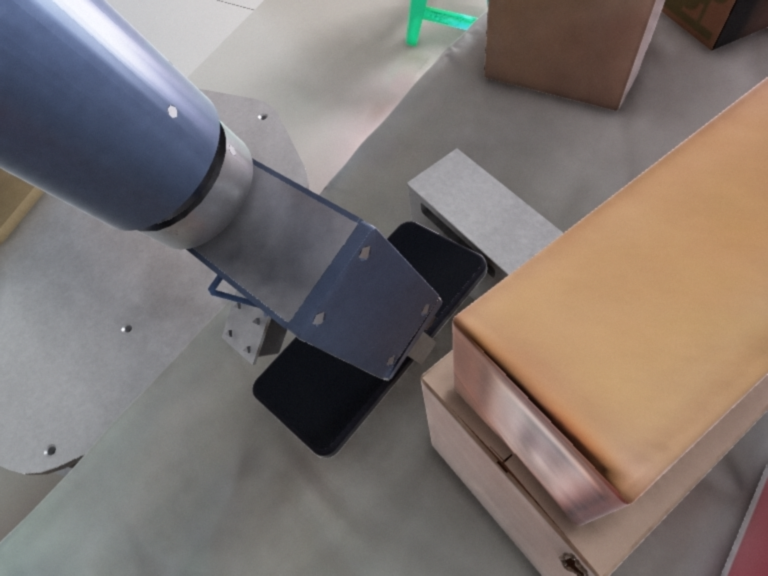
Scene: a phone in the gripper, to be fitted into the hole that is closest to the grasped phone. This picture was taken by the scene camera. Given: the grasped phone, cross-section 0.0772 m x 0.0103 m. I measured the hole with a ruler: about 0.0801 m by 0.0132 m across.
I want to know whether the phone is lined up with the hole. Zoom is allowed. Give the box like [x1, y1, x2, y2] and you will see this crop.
[160, 90, 580, 510]
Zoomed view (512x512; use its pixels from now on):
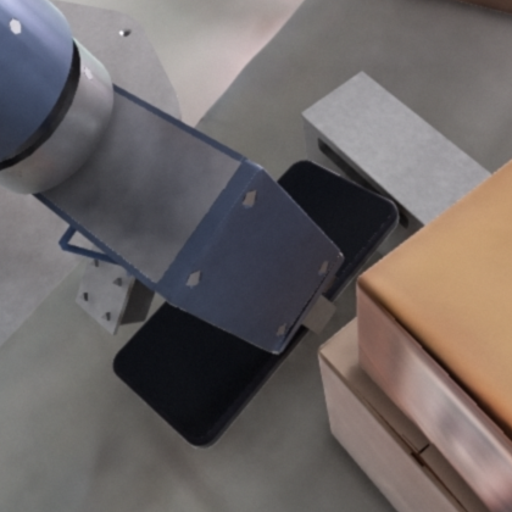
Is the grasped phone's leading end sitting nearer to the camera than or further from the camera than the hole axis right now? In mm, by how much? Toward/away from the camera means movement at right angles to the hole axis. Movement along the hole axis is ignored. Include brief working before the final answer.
Leading end at (350, 183), hole at (361, 181)
Gap along the axis ≈ 7.4 mm
Pushed straight in, it lands at (360, 176)
Its miss has a component of 2.7 px nearer to the camera
Scale that way ≈ 0.65 px/mm
Offset = 2.7 / 0.65 = 4.2 mm
=> Nearer, 4.2 mm
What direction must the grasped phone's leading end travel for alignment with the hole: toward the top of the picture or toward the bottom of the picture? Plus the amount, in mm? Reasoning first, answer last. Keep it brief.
Leading end at (350, 183), hole at (361, 181)
Gap along the axis ≈ 7.4 mm
Pushed straight in, it lands at (360, 176)
Its miss has a component of 4.5 px toward the top of the picture
Scale that way ≈ 1.69 px/mm
Offset = 4.5 / 1.69 = 2.7 mm
=> Down, 2.7 mm
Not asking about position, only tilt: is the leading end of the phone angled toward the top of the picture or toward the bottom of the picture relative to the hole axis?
Up
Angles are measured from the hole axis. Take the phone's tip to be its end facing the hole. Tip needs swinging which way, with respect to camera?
Toward the camera.
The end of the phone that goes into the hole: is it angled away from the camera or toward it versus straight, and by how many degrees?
Away from the camera, 4°
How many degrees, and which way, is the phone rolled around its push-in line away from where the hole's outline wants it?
9° counterclockwise.
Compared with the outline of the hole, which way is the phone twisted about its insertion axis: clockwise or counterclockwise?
It's twisted counterclockwise.
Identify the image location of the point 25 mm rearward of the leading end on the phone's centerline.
(324, 213)
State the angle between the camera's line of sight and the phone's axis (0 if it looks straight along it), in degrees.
65°
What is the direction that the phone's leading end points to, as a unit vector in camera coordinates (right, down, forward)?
[0.64, -0.71, 0.28]
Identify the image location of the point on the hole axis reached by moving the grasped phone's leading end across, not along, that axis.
(351, 188)
